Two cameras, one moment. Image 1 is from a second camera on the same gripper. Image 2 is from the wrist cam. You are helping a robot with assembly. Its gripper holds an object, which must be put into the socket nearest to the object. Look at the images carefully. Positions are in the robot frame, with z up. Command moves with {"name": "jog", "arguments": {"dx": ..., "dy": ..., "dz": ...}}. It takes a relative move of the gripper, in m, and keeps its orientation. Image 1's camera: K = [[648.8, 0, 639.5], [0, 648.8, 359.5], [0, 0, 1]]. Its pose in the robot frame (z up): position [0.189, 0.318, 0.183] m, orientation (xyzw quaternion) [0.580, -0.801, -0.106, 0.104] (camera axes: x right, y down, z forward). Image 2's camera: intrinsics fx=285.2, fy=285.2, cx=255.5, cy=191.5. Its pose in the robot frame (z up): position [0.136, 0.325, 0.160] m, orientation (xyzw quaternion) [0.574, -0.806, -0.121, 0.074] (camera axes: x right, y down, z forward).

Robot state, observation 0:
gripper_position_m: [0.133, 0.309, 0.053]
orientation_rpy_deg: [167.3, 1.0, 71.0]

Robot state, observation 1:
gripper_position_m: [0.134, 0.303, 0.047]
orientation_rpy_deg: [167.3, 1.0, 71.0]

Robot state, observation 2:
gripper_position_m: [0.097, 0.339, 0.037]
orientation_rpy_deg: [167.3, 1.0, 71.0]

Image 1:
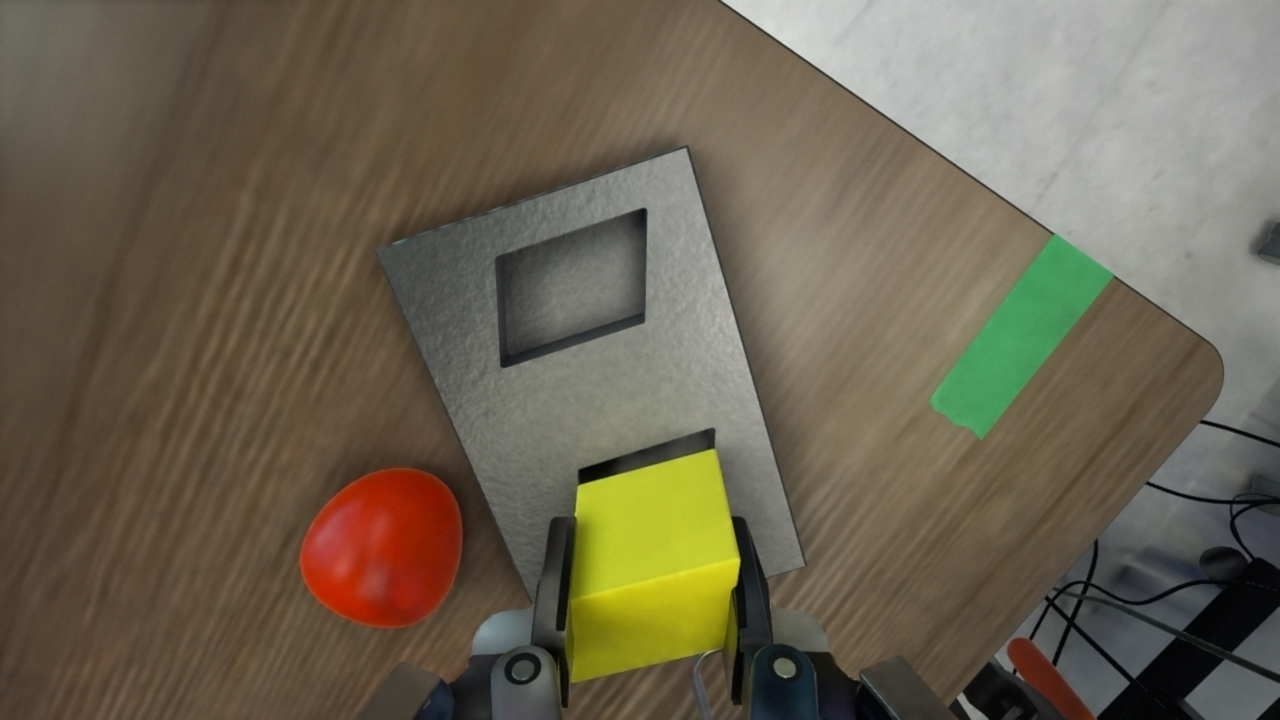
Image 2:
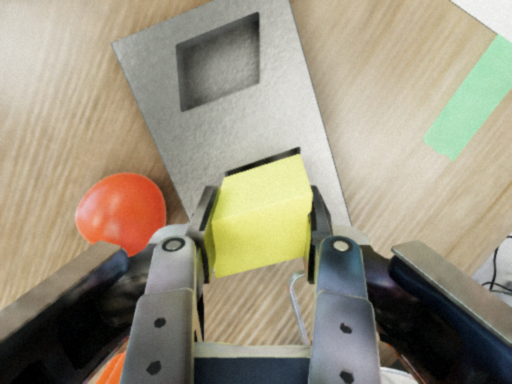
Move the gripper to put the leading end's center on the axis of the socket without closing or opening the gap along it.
{"name": "jog", "arguments": {"dx": 0.000, "dy": -0.001, "dz": 0.000}}
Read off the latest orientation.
[167.3, 1.0, 71.0]
